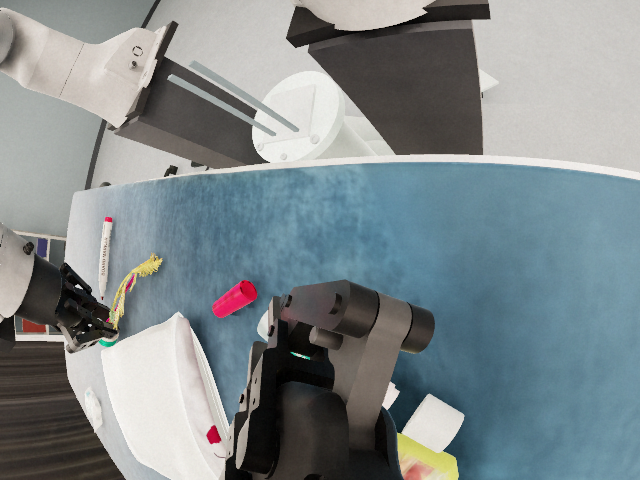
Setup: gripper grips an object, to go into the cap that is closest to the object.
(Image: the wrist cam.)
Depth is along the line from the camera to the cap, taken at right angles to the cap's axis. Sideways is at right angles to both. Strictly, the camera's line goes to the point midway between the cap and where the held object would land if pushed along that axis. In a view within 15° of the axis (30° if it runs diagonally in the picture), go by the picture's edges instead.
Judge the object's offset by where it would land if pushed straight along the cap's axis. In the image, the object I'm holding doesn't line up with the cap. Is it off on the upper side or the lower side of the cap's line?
lower
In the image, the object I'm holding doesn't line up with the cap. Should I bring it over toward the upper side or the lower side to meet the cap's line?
upper
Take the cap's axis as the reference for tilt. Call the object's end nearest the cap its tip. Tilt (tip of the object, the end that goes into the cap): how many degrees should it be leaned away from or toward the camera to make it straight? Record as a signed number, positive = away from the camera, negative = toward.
-6°
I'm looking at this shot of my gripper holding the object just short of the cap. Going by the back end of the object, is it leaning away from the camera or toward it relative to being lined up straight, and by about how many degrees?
Toward the camera, 6°
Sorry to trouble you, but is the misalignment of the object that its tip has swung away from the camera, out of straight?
Yes
